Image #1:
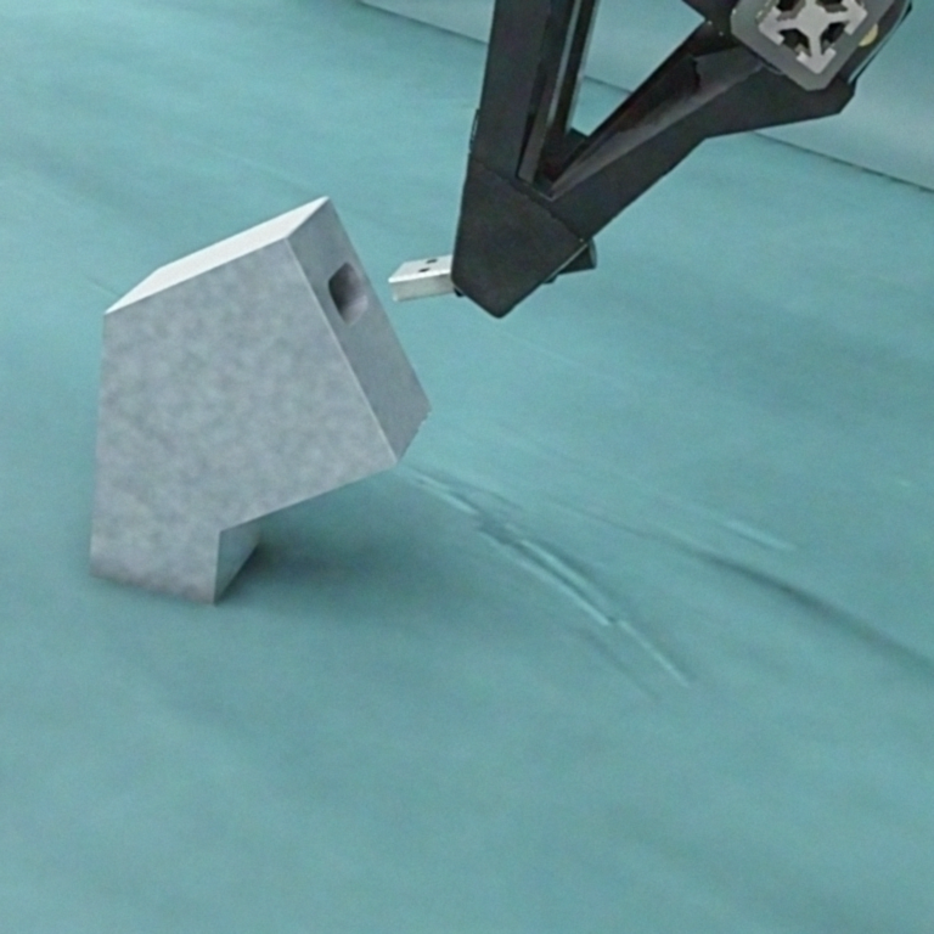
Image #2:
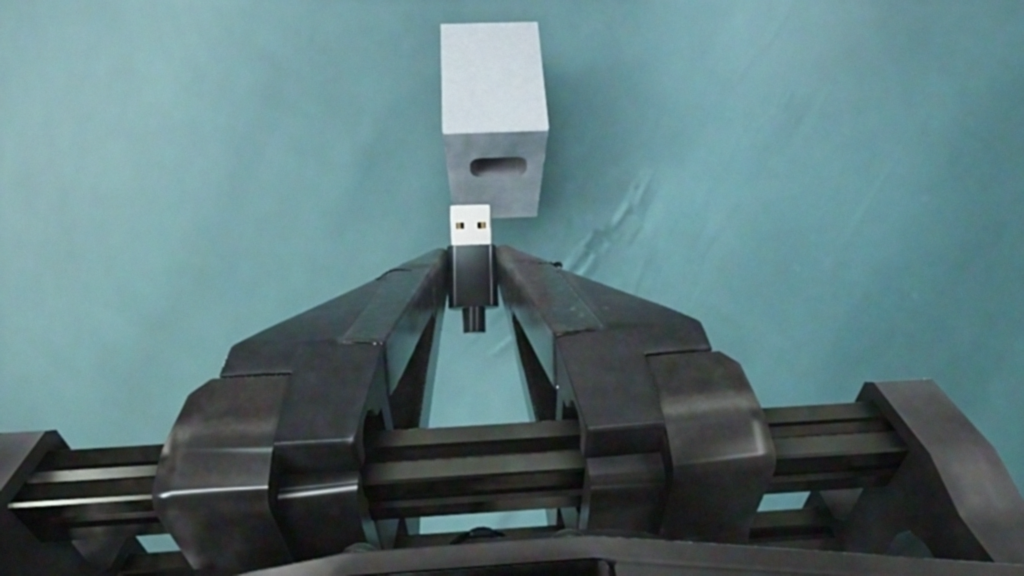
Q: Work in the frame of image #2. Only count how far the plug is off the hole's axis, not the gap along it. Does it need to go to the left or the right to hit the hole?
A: right
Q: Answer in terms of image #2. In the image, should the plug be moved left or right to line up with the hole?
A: Right
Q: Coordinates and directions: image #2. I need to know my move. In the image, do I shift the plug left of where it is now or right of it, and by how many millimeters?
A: Right of it, 9.0 mm
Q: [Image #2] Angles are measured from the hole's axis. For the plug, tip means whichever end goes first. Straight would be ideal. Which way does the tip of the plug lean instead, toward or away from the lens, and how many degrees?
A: Toward the lens, 13°
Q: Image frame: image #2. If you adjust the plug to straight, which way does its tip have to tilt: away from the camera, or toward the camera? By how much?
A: Away from the camera, 13 degrees
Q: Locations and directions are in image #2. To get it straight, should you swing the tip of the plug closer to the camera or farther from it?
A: farther
